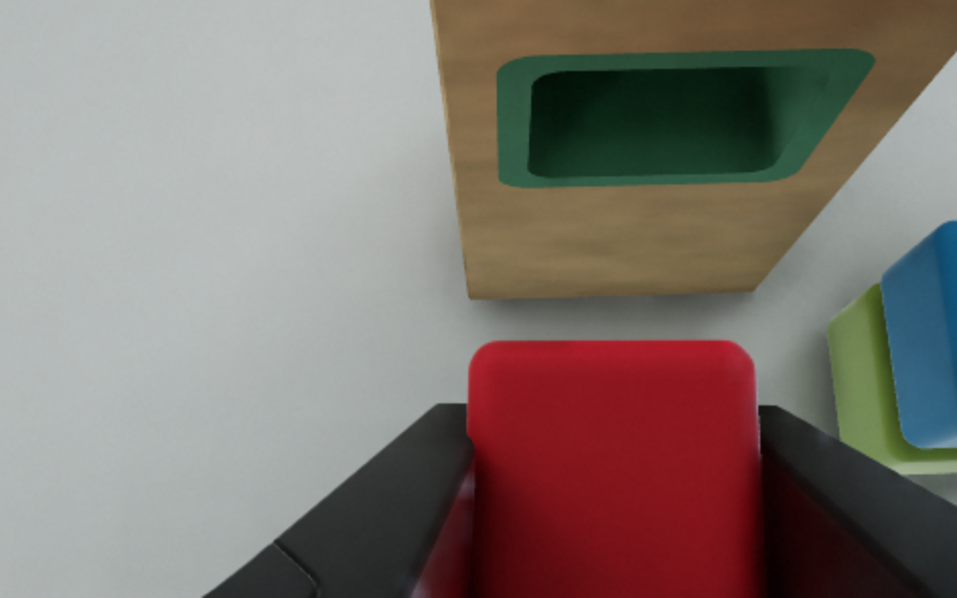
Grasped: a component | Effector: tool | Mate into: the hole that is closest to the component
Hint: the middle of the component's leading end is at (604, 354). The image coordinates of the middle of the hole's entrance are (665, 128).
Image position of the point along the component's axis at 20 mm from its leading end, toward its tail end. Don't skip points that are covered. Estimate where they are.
(608, 572)
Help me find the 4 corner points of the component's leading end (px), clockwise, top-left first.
(470, 336), (754, 335), (713, 369), (485, 369)
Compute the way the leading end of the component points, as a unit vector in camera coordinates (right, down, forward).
[0.00, -0.96, 0.26]
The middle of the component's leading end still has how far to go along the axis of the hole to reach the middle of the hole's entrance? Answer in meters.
0.025 m
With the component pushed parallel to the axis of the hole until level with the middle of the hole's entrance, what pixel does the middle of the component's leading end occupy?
(592, 119)
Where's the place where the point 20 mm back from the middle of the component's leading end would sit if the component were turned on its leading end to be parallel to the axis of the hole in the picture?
(616, 572)
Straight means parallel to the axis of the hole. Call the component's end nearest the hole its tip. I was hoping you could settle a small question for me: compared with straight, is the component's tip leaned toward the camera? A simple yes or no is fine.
Yes
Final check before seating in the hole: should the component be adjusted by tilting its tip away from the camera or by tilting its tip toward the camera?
It should be adjusted by tilting its tip 3° away from the camera.
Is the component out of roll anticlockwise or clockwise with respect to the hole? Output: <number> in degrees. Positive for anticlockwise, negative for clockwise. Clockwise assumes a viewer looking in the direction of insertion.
2
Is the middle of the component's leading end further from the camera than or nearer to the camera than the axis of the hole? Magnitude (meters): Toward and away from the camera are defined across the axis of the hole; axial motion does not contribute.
nearer, 0.004 m
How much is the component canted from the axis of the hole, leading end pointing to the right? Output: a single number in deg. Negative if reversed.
2
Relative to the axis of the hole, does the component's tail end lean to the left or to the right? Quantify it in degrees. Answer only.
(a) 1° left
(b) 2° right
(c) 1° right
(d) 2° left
d
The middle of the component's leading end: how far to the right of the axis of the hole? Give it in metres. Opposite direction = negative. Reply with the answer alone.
-0.008
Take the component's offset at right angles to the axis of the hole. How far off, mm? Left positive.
8 mm
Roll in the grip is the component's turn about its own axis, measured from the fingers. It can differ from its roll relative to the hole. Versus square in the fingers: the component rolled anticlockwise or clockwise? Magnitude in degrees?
anticlockwise, 2°
